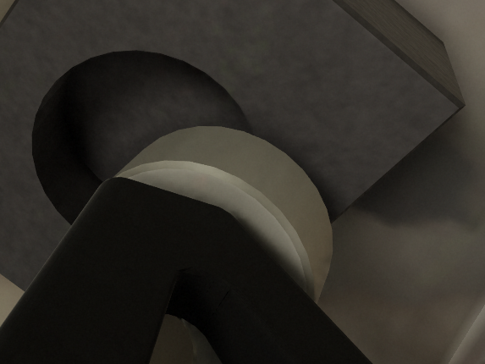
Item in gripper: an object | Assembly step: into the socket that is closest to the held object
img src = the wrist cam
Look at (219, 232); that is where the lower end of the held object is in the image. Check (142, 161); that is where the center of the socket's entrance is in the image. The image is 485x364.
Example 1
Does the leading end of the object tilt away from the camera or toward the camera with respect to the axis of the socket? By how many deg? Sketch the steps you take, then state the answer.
Leading end at (219, 232)
10 mm back along its center line: (194, 269)
If it were straight, that would be at (207, 276)
The difference has a component of 1.4 px toward the camera
At about 6.8 px/mm, that's 1.4 / 6.8 = 0.2 mm
Its rear end leans asin(0.2 / 10) = 1° that way, so its leading end points away from the camera
Answer: away, 1°
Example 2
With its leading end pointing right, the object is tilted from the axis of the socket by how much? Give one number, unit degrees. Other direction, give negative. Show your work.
Leading end at (219, 232)
10 mm back along its center line: (194, 269)
If it were straight, that would be at (207, 276)
The difference has a component of 15.0 px left
At about 8.4 px/mm, that's 15.0 / 8.4 = 1.8 mm
Its rear end leans asin(1.8 / 10) = 10° that way, so its leading end points right
Answer: 10
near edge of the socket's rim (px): (177, 58)
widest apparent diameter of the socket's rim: 233 px
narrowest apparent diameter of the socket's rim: 200 px
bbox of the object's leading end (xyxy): [117, 126, 332, 328]
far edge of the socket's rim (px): (112, 250)
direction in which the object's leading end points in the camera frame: [0.36, -0.36, 0.86]
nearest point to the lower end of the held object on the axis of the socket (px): (120, 204)
